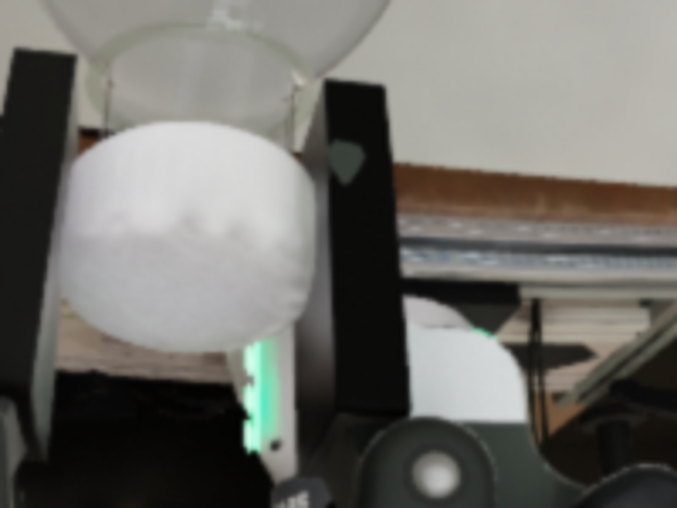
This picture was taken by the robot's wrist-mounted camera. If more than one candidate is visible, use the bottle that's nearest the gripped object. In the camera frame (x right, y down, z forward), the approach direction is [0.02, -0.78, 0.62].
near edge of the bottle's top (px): (199, 113)
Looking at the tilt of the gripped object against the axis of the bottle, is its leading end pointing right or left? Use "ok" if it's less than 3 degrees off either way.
ok
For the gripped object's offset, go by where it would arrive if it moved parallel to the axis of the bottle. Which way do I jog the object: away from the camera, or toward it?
away
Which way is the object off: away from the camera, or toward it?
toward
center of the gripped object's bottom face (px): (190, 205)
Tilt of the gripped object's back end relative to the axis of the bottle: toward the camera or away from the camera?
toward
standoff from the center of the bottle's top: 0.0058 m
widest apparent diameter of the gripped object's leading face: 257 px
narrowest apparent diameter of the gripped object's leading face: 157 px
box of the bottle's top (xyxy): [97, 114, 292, 213]
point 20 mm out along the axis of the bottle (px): (184, 330)
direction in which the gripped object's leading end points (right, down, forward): [-0.01, -0.67, 0.75]
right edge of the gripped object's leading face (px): (317, 212)
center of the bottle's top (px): (195, 167)
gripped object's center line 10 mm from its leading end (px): (186, 280)
